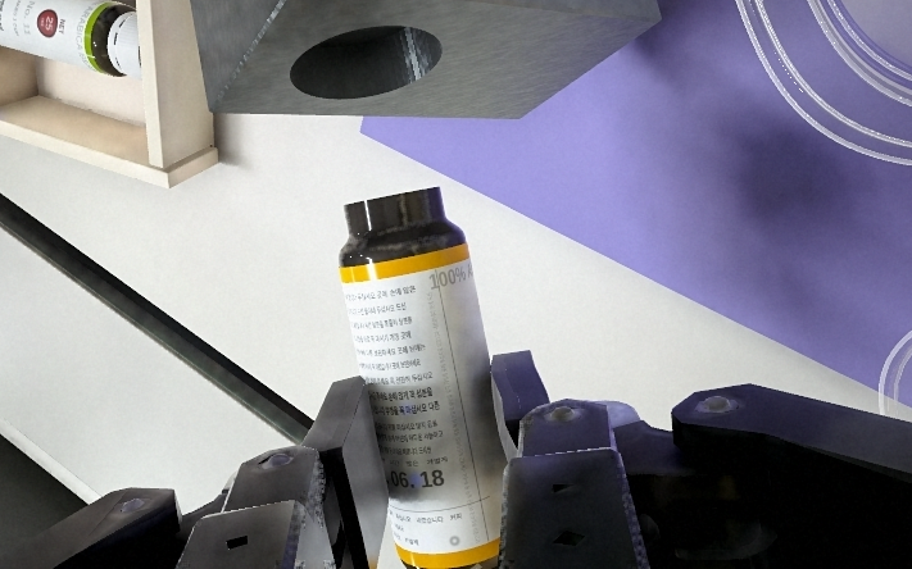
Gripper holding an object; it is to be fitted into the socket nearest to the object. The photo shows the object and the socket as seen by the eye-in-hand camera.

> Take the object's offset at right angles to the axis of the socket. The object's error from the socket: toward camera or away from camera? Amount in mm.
Away from camera, 13 mm.
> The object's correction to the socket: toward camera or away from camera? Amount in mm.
Toward camera, 13 mm.
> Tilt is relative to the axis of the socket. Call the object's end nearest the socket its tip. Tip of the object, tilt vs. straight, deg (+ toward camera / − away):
15°
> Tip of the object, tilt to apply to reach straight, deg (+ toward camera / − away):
-15°
